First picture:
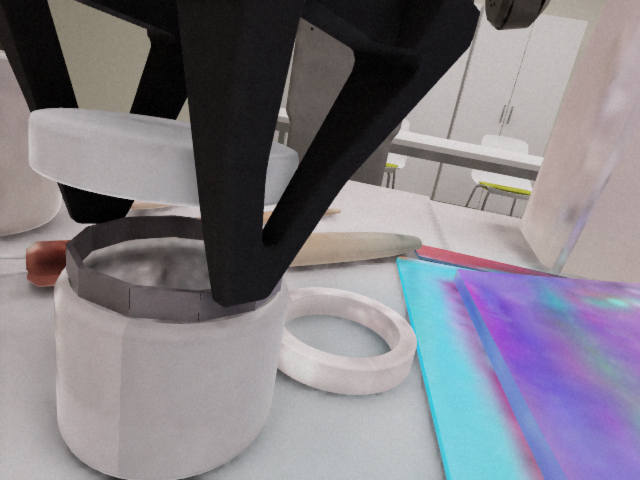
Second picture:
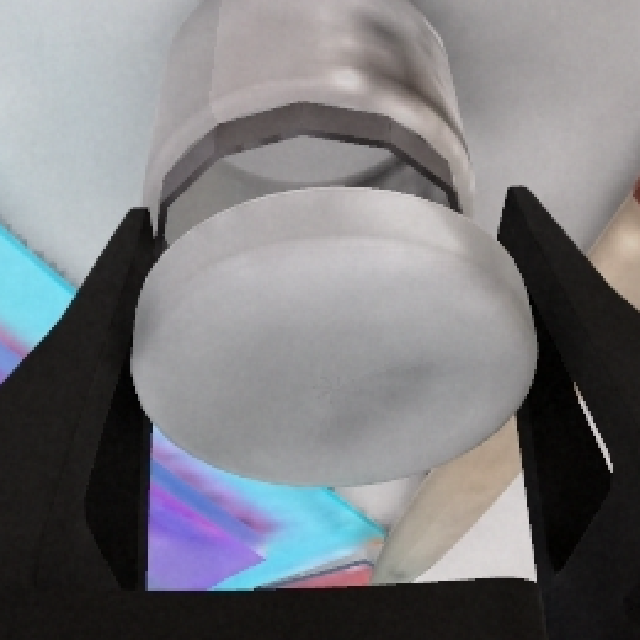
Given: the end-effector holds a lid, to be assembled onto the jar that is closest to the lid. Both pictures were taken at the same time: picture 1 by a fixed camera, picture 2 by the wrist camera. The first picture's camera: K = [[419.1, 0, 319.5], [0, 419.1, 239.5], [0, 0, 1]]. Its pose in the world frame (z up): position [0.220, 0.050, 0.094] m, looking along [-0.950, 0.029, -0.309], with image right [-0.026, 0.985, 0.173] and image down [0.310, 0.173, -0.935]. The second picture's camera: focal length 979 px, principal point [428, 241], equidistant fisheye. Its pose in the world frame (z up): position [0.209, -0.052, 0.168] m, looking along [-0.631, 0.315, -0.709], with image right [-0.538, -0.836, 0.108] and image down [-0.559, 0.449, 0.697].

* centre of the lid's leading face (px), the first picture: [174, 173]
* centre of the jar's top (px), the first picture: [184, 246]
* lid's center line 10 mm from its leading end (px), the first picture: [178, 133]
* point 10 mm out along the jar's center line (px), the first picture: [187, 210]
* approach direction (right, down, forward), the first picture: [-0.17, 0.93, 0.31]
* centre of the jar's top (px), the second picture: [310, 256]
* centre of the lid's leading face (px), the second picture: [333, 332]
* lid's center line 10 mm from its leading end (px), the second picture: [336, 384]
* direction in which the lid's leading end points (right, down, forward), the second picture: [-0.11, -0.71, 0.69]
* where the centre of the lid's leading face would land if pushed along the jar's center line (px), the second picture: [328, 245]
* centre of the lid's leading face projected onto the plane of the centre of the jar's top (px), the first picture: [170, 243]
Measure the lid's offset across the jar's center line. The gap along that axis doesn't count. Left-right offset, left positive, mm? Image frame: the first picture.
4 mm
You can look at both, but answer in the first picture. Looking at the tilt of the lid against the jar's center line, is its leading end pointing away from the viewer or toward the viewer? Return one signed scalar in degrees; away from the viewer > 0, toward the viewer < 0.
-1
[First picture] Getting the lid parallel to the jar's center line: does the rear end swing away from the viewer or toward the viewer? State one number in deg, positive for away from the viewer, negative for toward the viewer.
-1
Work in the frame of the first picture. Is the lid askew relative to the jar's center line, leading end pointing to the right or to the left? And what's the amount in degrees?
left, 1°
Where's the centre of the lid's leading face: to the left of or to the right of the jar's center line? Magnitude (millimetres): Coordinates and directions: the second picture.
right, 3 mm
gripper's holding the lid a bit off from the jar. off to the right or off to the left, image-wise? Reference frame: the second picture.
to the right
